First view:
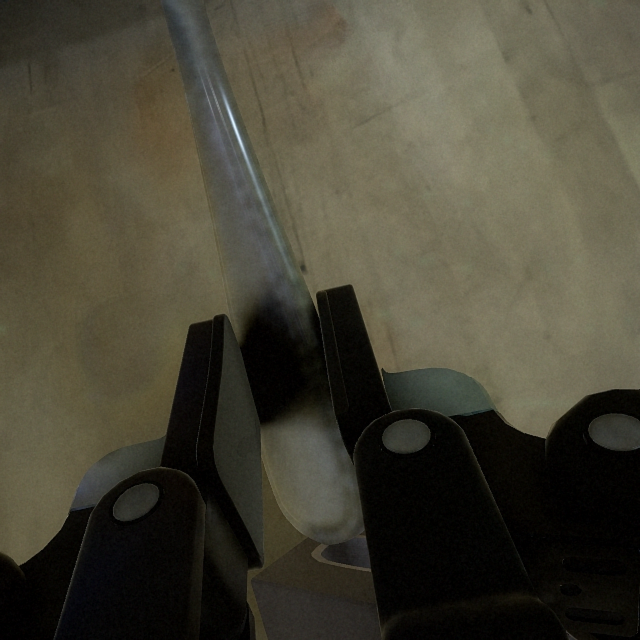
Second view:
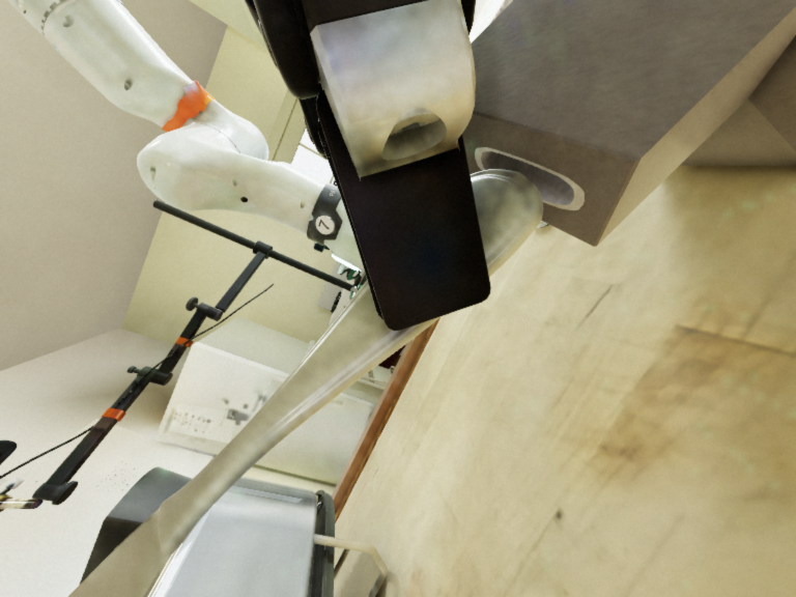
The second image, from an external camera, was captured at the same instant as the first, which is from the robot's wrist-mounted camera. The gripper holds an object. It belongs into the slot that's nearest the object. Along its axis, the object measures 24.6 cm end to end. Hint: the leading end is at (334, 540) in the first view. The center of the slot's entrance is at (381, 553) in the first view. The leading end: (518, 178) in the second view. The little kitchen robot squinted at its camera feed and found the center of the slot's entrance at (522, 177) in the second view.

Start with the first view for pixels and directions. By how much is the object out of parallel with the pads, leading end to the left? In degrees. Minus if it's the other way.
-2

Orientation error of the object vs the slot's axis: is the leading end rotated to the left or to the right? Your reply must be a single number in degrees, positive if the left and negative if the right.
0

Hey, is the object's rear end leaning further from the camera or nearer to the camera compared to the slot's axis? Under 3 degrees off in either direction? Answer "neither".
neither

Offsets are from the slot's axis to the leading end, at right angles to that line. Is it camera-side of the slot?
Yes.

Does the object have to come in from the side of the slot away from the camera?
No

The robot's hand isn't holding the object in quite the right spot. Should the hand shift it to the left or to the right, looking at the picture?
It should shift it to the right.

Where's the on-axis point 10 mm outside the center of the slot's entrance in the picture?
(366, 501)

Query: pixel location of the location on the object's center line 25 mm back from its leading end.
(295, 404)

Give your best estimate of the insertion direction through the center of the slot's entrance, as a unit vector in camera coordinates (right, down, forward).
[0.28, 0.96, 0.03]

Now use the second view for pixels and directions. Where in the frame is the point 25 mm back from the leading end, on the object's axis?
(441, 256)

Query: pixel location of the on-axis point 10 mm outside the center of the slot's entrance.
(494, 204)

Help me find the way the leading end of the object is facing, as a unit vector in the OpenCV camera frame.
[0.70, -0.71, -0.03]

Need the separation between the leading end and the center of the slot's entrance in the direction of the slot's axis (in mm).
6 mm

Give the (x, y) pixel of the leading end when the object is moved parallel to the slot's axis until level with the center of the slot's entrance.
(536, 160)

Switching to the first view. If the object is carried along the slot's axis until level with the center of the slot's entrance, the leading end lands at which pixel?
(343, 570)

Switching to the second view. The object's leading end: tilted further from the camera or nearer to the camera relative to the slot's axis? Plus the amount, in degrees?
0 degrees
